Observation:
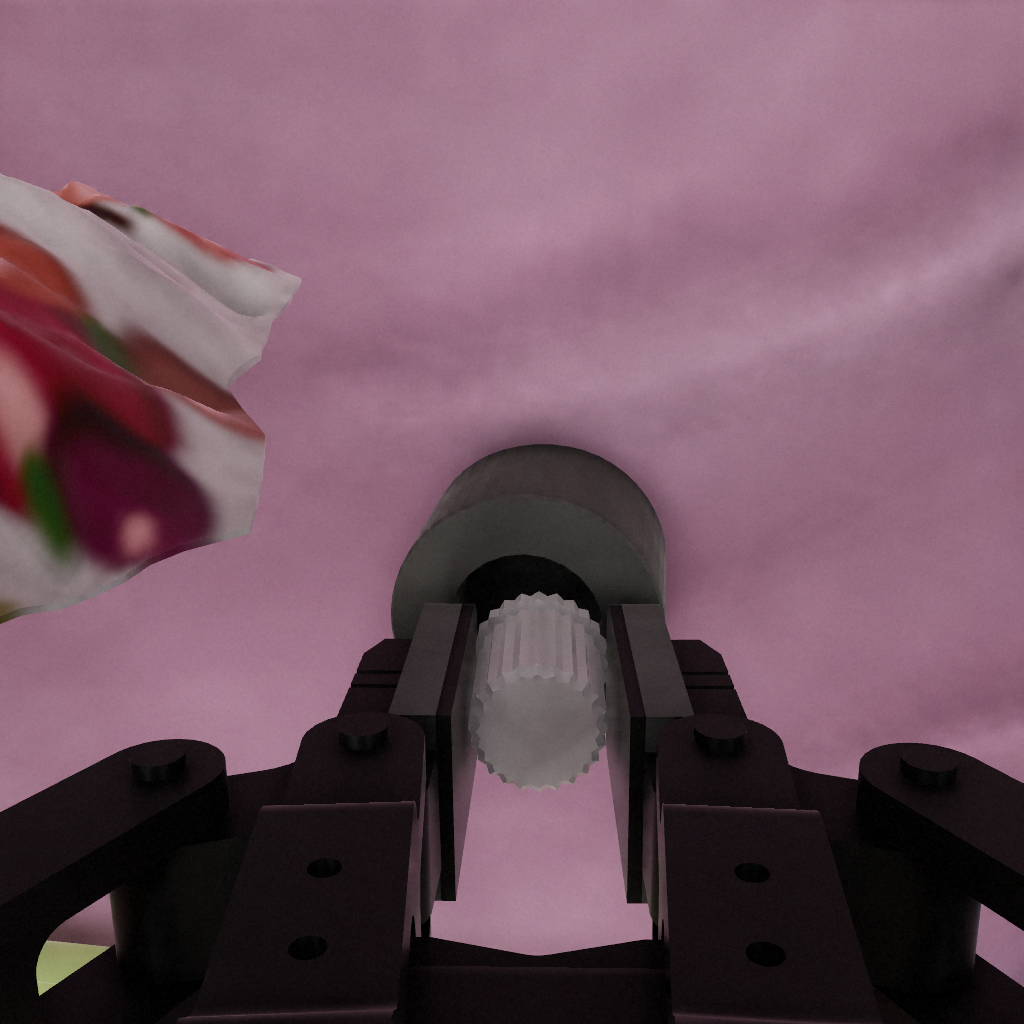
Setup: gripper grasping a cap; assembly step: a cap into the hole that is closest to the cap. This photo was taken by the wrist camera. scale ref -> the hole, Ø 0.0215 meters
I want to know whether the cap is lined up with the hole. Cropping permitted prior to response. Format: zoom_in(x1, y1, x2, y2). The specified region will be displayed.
zoom_in(380, 470, 740, 830)
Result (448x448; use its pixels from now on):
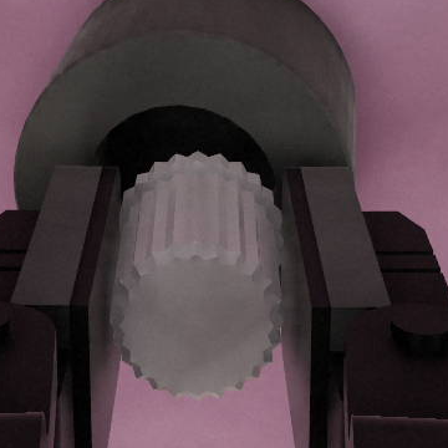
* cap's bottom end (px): (198, 231)
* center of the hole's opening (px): (181, 195)
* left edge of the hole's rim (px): (87, 169)
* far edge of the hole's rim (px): (159, 277)
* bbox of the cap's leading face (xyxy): [113, 150, 283, 309]
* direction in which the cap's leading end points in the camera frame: [0.03, -0.26, 0.96]
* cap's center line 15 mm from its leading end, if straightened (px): (181, 298)
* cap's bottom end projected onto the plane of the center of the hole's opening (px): (203, 213)

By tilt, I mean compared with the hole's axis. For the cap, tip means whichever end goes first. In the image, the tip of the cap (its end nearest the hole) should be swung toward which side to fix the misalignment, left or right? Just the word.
right

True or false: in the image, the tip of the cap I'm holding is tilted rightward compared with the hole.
False

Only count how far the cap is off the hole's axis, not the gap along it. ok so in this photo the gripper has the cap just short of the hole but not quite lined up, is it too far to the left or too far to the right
too far to the right

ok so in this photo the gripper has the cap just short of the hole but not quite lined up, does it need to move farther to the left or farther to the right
farther to the left

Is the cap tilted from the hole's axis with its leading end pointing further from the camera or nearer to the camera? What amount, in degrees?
further, 5°

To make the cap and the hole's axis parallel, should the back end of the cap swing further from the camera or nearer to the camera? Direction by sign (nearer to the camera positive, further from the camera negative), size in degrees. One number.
-5

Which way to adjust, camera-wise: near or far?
Near.

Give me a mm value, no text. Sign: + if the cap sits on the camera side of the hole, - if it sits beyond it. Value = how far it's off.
-1
